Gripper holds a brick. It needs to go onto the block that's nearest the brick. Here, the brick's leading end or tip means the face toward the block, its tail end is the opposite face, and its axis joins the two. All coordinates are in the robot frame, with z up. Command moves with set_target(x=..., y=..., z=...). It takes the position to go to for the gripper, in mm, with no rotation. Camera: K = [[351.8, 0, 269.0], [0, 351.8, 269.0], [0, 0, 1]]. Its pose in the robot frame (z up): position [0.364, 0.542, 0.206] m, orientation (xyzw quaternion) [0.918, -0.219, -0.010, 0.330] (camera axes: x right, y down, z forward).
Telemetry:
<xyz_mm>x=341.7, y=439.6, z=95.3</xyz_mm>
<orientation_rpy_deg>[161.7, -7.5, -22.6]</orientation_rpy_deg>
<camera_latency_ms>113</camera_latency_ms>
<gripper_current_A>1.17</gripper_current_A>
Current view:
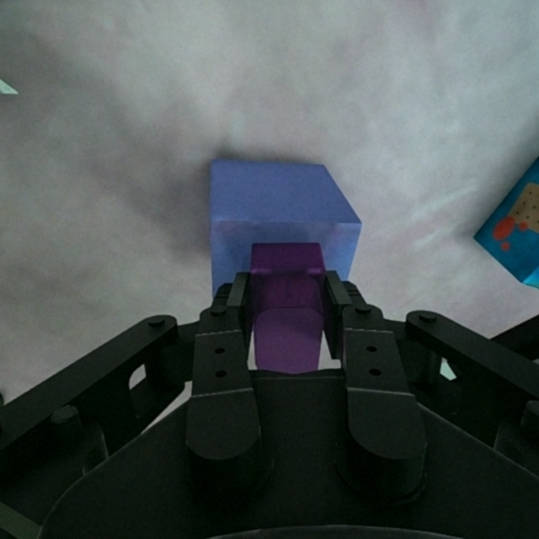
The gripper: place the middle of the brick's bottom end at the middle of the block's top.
set_target(x=342.8, y=443.7, z=89.8)

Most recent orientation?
[161.7, -7.5, -22.6]
